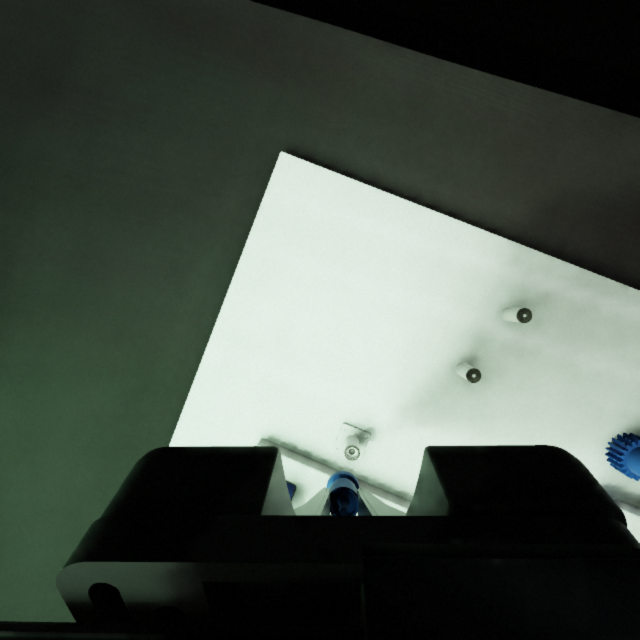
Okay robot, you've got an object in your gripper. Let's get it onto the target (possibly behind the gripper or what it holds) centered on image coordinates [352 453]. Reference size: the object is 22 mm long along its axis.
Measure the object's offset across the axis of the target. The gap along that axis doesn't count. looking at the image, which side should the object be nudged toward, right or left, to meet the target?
right
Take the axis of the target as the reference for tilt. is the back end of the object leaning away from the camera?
no
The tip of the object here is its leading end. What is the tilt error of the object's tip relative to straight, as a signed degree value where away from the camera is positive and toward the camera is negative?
+4°
